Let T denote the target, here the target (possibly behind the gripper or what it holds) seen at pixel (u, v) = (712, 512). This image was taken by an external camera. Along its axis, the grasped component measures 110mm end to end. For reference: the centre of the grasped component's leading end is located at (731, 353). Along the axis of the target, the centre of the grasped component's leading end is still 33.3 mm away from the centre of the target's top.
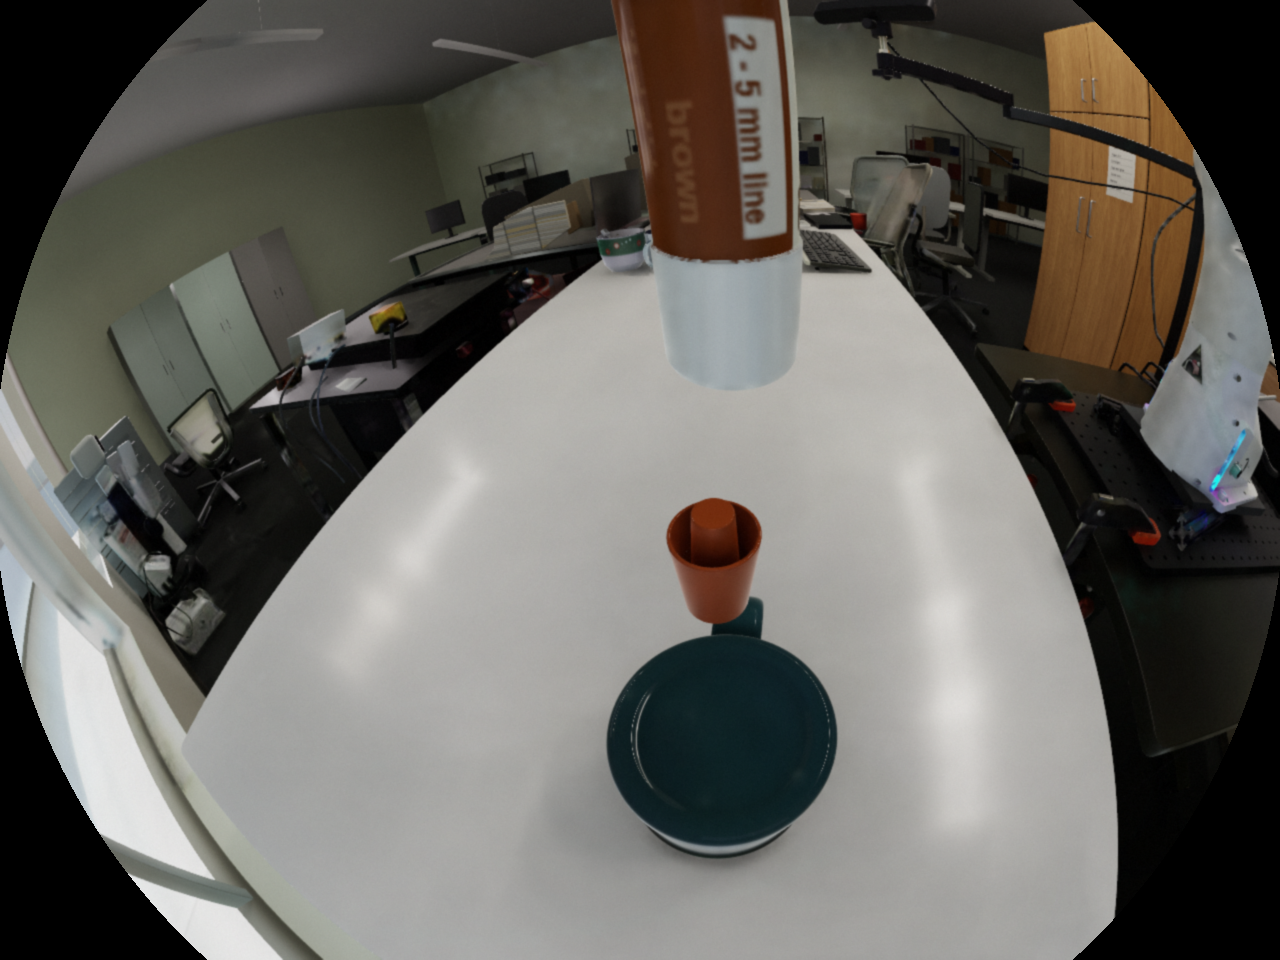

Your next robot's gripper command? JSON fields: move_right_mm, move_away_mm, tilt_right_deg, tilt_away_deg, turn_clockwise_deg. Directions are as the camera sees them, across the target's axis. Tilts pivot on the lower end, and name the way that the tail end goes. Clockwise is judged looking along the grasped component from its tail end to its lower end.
{"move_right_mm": -4.2, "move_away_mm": 3.2, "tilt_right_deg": -1, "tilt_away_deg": 8, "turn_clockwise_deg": 0}
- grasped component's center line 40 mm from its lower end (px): (707, 38)
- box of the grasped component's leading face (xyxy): [666, 322, 796, 394]
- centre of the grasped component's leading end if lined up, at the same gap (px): (700, 346)
